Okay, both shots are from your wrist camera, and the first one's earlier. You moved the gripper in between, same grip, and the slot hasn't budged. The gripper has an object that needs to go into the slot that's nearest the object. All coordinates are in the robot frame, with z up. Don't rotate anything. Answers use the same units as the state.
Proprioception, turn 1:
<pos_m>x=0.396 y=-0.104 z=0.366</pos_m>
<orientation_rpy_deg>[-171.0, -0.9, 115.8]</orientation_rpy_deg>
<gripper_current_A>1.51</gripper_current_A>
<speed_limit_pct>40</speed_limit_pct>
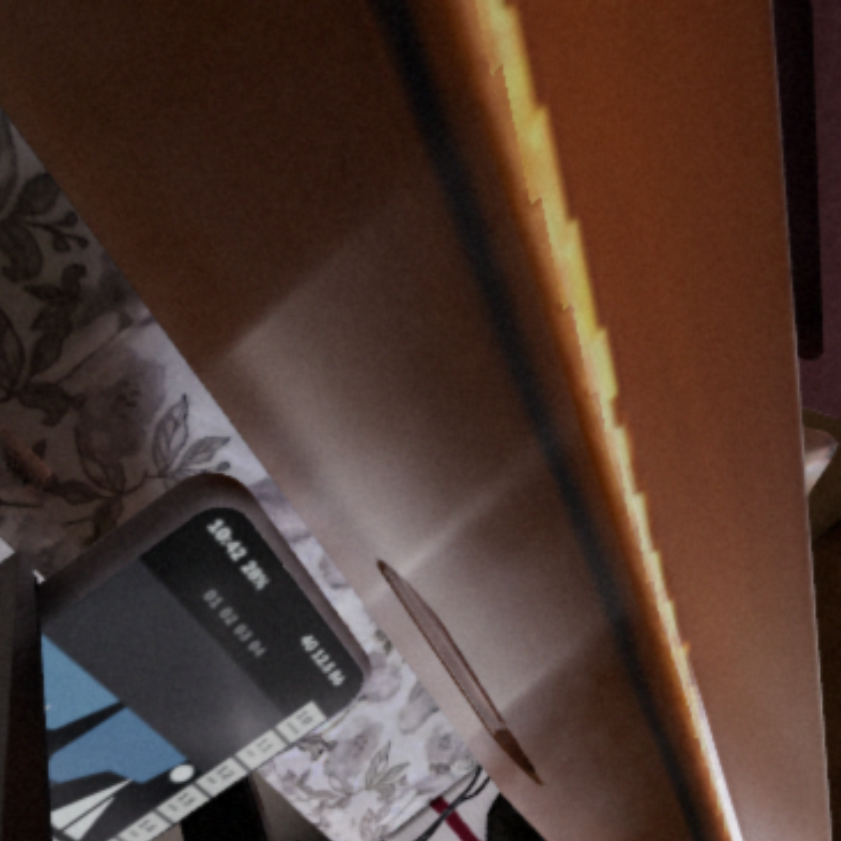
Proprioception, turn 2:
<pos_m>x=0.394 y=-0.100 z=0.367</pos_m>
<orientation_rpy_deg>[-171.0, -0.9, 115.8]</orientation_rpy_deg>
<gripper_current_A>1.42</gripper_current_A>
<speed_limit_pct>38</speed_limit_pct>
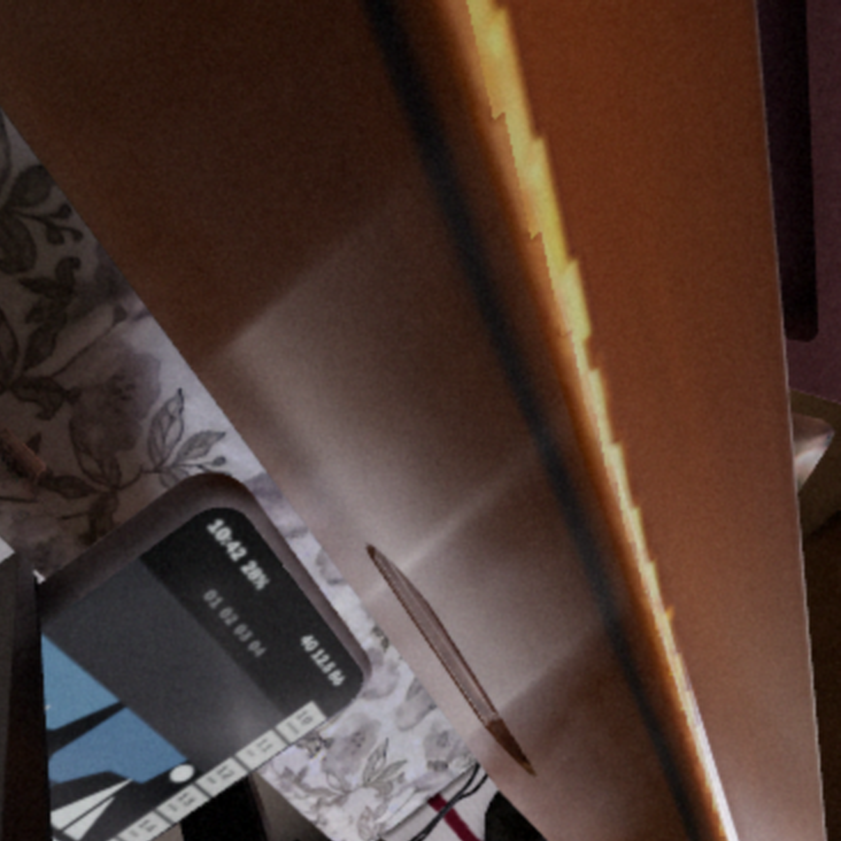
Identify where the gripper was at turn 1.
x=0.396 y=-0.104 z=0.366
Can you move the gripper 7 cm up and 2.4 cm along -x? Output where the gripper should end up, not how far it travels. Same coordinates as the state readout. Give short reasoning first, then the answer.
Now at x=0.394 y=-0.100 z=0.367
Move by x=-0.024 y=0.000 z=0.070
x: 0.394 - 0.024 = 0.370
y: -0.100 + 0.000 = -0.100
z: 0.367 + 0.070 = 0.437
=> x=0.370 y=-0.100 z=0.437
